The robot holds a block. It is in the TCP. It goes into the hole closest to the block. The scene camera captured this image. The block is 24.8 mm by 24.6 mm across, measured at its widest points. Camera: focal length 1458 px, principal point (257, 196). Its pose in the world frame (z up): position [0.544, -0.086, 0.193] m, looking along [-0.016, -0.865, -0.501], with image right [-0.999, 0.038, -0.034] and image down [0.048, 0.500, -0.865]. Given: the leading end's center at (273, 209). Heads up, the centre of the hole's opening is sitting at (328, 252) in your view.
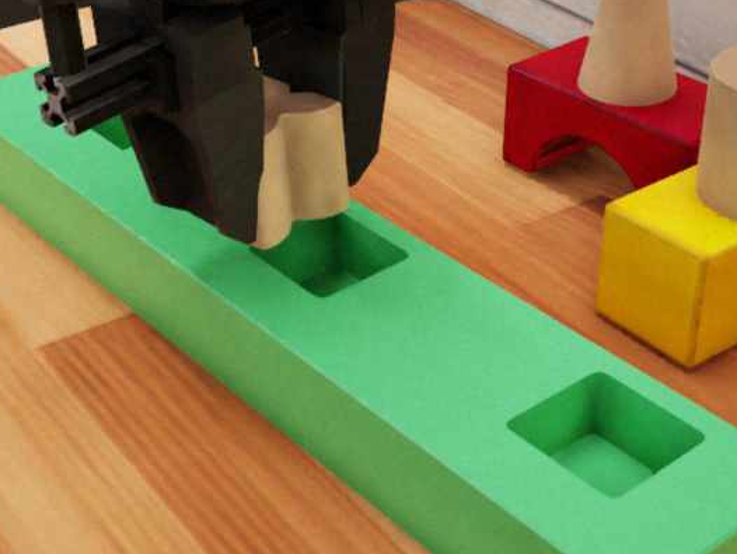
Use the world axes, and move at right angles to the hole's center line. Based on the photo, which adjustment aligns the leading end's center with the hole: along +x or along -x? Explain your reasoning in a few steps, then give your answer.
Move right ≈ 11.7 mm, along [-1.00, 0.05, 0.00]
Move to the far side ≈ 0.5 mm, along [-0.05, -1.00, 0.00]
x: 11.7 × -1.0 + 0.5 × -0.05 = -11.7 mm
So: -x
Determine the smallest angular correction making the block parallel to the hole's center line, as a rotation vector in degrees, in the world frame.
[-1, -4, 0]
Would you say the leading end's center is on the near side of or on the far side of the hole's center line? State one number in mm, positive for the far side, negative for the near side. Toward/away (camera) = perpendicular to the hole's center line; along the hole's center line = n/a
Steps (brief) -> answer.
Leading end at (273, 209), hole at (328, 252)
Gap along the axis ≈ 11.3 mm
Pushed straight in, it lands at (274, 254)
Its miss has a component of 1.2 px to the near side
Scale that way ≈ 2.48 px/mm
Offset = 1.2 / 2.48 = 0.5 mm
So: -0.5
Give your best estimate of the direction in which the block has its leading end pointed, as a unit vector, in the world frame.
[-0.07, 0.01, -1.00]
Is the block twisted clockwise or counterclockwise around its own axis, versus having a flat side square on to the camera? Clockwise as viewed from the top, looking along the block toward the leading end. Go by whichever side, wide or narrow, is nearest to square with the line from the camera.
Counterclockwise
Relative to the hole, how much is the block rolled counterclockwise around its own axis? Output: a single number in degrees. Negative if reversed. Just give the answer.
1
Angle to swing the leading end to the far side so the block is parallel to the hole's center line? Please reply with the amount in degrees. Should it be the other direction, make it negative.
1
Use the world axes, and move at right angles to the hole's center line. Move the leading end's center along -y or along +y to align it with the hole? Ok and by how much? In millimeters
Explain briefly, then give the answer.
Move right ≈ 11.7 mm, along [-1.00, 0.05, 0.00]
Move to the far side ≈ 0.5 mm, along [-0.05, -1.00, 0.00]
y: 11.7 × 0.05 + 0.5 × -1.0 = 0.1 mm
So: +y, 0.1 mm
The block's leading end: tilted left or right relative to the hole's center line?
Right
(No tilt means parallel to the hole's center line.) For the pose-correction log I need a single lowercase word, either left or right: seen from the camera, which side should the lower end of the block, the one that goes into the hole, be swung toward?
left
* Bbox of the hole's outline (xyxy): [244, 208, 414, 300]
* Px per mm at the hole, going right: 4.6
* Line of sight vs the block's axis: 60 degrees
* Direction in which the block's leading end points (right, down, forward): [0.11, 0.87, 0.49]
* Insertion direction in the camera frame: [0.03, 0.86, 0.50]
